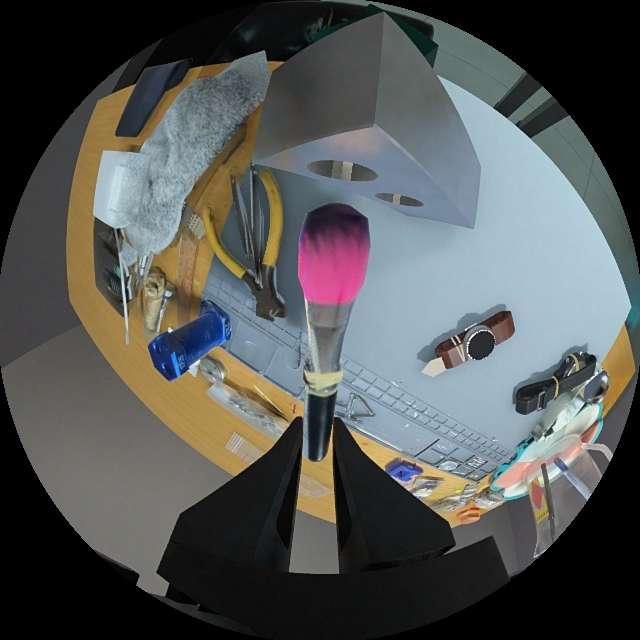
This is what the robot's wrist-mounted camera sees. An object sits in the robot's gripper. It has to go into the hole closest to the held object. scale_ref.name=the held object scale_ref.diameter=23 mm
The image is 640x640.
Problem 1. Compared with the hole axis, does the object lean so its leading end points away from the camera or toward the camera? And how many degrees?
Away, 1 degree
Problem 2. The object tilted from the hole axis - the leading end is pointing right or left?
Left
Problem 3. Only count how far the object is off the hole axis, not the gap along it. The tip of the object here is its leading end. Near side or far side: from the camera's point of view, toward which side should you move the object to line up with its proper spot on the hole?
Far side
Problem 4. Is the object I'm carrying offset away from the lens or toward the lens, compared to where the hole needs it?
It's offset toward the lens.
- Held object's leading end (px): (337, 204)
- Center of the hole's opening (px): (342, 171)
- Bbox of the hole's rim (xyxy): [306, 160, 377, 181]
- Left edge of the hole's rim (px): (306, 167)
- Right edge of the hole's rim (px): (377, 178)
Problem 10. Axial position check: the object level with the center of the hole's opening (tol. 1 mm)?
No
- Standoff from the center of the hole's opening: 13 mm
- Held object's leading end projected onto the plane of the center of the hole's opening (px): (343, 168)
